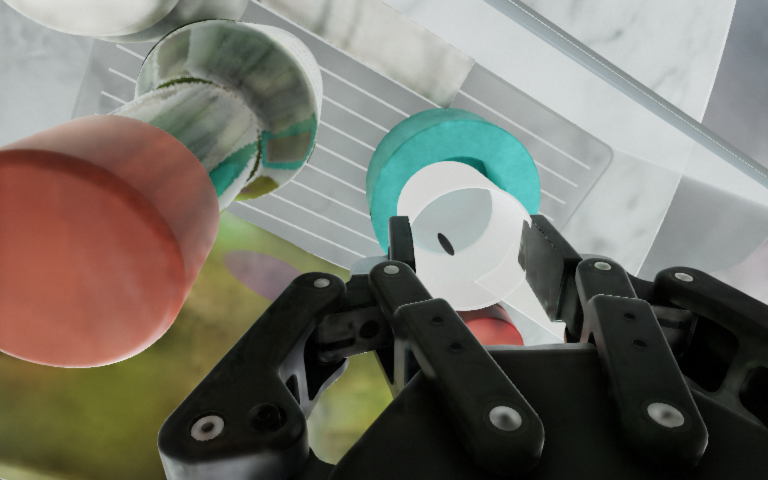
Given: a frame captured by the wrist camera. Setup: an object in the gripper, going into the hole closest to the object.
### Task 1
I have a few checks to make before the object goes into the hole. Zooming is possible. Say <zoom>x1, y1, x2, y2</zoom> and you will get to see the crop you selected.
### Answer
<zoom>310, 60, 540, 290</zoom>
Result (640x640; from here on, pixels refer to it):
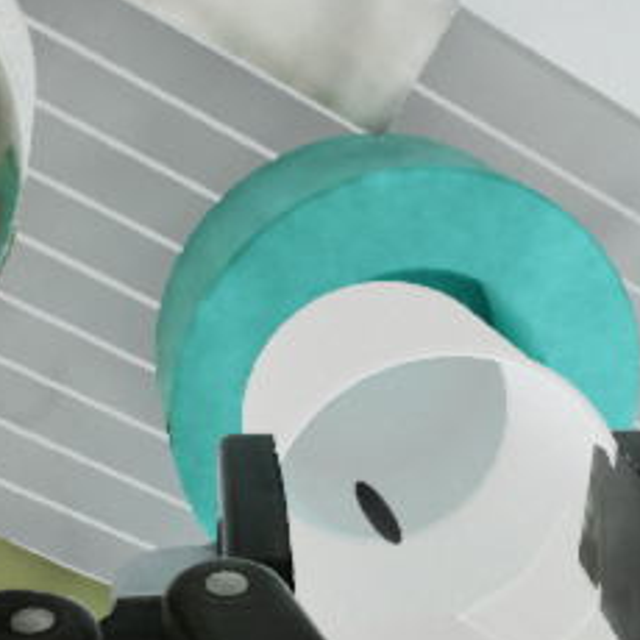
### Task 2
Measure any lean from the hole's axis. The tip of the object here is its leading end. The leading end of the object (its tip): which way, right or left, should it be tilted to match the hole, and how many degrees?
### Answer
Left, 4°
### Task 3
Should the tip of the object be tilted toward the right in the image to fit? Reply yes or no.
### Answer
no
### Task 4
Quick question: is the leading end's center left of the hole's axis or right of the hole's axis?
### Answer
Left
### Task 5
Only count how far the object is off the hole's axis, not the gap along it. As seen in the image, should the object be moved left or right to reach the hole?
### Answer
Right
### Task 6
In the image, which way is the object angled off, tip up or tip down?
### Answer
Tip down
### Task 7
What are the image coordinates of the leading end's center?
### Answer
(377, 417)
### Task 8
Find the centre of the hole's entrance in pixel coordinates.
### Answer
(409, 411)
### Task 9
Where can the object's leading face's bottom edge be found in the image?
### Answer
(371, 543)
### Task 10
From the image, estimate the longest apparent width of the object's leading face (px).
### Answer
276
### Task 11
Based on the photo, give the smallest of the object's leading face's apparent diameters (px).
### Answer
258
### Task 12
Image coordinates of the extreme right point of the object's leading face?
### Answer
(513, 414)
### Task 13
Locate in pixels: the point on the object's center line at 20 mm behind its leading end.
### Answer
(399, 456)
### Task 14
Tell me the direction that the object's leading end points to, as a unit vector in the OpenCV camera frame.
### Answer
[-0.03, -0.35, 0.94]
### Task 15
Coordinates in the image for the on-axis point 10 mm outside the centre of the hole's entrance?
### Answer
(425, 433)
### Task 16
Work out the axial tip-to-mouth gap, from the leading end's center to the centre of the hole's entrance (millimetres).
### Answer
3
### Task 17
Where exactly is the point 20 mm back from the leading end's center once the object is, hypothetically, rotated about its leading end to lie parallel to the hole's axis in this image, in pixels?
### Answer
(408, 464)
